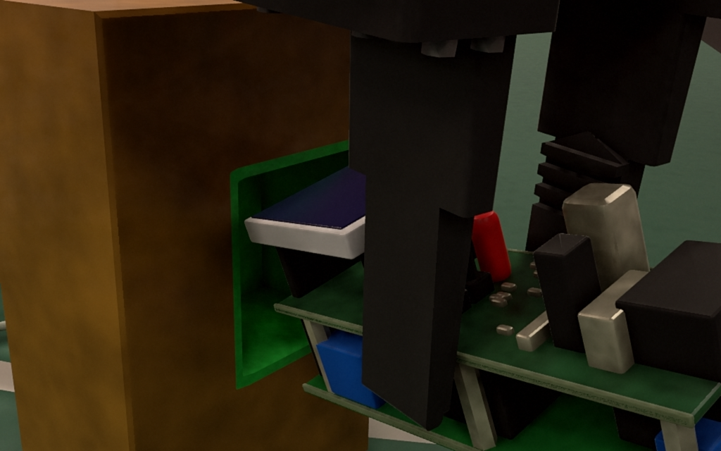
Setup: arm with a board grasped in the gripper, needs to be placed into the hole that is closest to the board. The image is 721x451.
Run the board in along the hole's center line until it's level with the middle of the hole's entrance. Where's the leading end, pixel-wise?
(301, 259)
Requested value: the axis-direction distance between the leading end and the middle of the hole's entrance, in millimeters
10.0 mm
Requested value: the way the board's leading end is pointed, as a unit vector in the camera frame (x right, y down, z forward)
[-0.64, -0.08, 0.76]
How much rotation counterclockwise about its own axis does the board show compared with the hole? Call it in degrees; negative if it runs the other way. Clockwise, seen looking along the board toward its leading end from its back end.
12.6
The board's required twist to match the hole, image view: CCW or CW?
CW
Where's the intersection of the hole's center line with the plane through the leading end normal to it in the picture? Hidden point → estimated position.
(336, 270)
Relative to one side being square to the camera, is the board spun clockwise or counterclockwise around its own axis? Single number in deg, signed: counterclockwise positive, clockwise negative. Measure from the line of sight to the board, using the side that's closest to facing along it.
35.6
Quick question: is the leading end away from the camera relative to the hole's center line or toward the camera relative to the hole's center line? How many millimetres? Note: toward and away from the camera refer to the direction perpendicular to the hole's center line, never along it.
toward, 0.3 mm
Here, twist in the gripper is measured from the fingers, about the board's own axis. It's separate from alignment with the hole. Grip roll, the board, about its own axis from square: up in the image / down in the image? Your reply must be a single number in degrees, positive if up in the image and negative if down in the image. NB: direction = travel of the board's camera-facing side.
-13.7
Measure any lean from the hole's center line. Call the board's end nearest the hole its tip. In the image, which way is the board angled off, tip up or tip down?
Tip down
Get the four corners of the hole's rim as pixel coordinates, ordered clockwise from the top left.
(237, 179), (358, 147), (354, 321), (242, 378)
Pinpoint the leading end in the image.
(335, 271)
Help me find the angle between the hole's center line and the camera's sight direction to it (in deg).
50.8°
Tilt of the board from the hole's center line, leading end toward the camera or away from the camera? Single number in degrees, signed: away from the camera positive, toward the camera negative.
14.6
